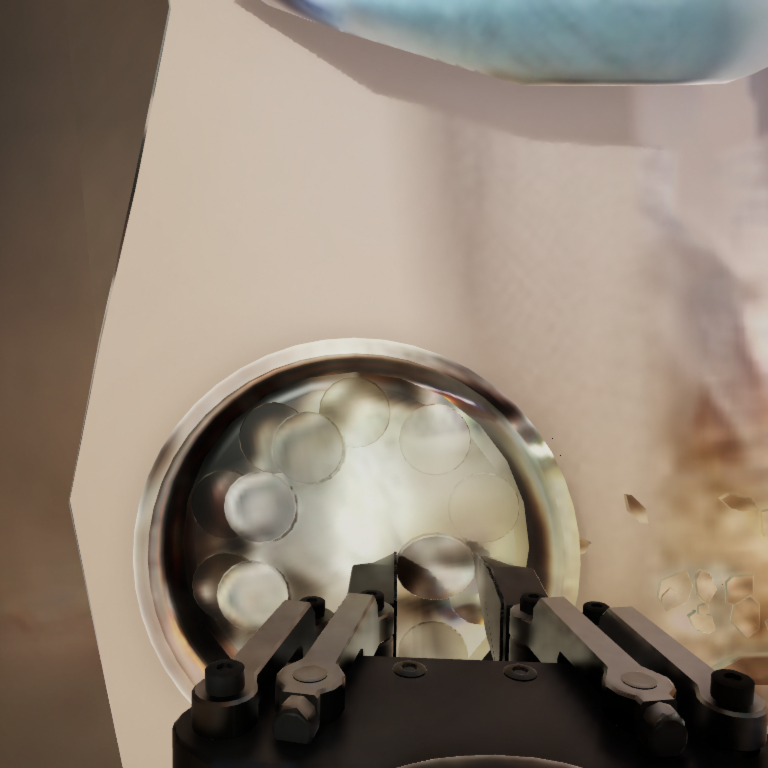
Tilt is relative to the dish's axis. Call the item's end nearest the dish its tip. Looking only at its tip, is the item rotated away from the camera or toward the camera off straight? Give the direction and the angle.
Toward the camera, 21°
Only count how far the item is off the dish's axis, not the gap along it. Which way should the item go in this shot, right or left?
It should go left.
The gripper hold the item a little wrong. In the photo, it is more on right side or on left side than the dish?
Right side
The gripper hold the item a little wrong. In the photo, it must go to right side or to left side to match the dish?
Left side
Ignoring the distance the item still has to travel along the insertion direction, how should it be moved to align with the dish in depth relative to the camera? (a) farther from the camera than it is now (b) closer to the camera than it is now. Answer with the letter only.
a
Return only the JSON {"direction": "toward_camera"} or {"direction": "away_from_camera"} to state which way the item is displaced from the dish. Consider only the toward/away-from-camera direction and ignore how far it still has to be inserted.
{"direction": "toward_camera"}
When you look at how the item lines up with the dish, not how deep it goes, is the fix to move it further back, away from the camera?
Yes
